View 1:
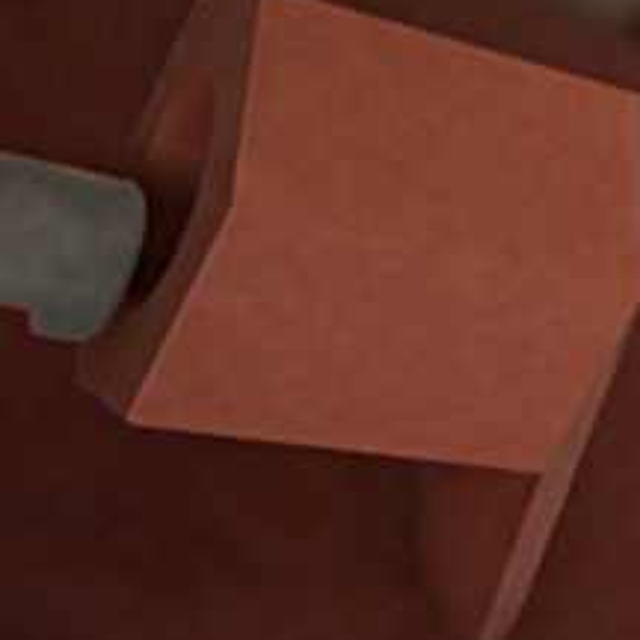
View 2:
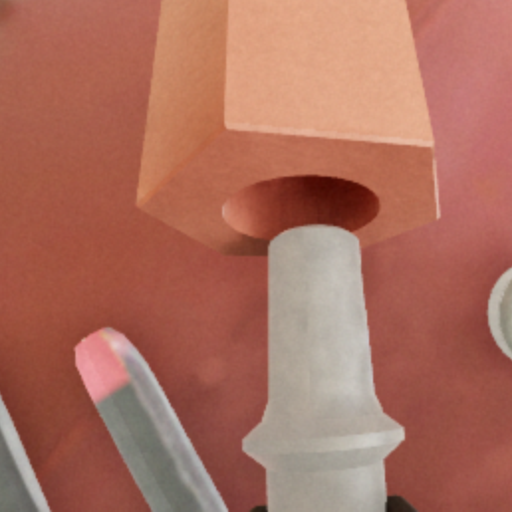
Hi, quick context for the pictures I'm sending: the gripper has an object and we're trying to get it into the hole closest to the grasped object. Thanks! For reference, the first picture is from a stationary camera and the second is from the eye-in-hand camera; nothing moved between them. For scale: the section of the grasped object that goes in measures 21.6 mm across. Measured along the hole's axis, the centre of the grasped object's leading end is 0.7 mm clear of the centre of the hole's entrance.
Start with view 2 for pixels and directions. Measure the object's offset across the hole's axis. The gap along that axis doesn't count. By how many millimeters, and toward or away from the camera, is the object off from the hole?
11 mm away from the camera.
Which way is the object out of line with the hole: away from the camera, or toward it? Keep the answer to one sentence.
It is out of line away from the camera.
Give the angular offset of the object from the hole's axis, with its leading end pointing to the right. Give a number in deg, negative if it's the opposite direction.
0
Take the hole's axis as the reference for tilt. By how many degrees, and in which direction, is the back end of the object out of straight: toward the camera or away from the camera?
2°, toward the camera
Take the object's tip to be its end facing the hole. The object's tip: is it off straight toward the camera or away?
Away, by 2°.
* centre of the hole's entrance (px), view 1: (164,188)
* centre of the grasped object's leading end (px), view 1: (115,262)
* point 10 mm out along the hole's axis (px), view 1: (56,166)
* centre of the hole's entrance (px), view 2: (302,214)
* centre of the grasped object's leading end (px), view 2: (313,241)
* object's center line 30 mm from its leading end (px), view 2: (323,424)
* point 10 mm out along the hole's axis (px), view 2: (305,275)
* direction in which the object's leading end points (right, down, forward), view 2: [-0.07, -0.91, 0.41]
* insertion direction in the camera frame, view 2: [-0.07, -0.92, 0.38]
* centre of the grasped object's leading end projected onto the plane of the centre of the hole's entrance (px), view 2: (313,237)
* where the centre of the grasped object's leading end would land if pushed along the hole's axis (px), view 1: (123,264)
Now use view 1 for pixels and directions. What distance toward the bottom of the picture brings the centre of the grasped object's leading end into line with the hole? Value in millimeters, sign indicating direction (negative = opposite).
-8
